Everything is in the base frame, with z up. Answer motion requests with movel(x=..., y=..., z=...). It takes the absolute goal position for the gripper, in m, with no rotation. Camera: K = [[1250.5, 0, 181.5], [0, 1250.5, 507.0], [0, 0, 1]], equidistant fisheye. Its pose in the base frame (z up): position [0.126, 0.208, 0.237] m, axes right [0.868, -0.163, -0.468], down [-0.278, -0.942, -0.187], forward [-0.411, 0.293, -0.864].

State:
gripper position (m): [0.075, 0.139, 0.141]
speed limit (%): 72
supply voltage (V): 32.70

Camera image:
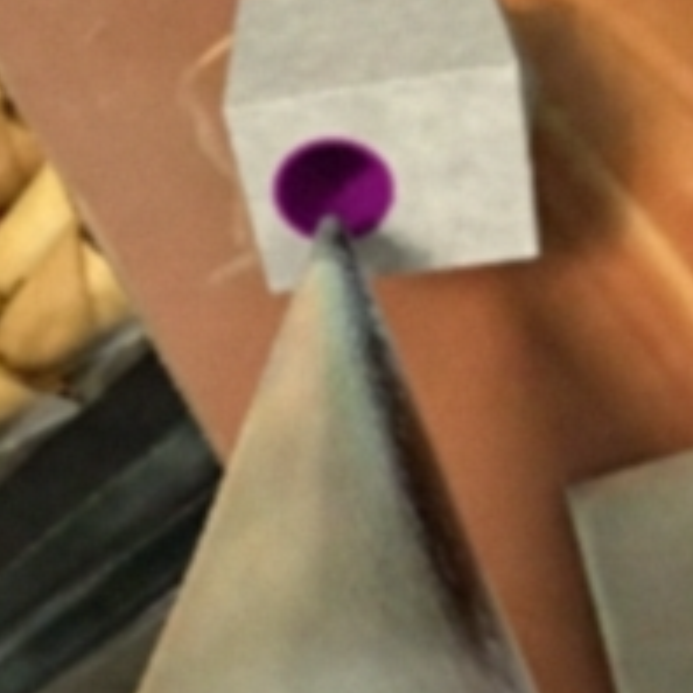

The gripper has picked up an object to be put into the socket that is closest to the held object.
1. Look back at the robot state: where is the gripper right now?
[0.075, 0.139, 0.141]

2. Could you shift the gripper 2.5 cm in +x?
movel(x=0.100, y=0.139, z=0.141)

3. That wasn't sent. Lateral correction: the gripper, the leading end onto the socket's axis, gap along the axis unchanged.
movel(x=0.076, y=0.140, z=0.143)
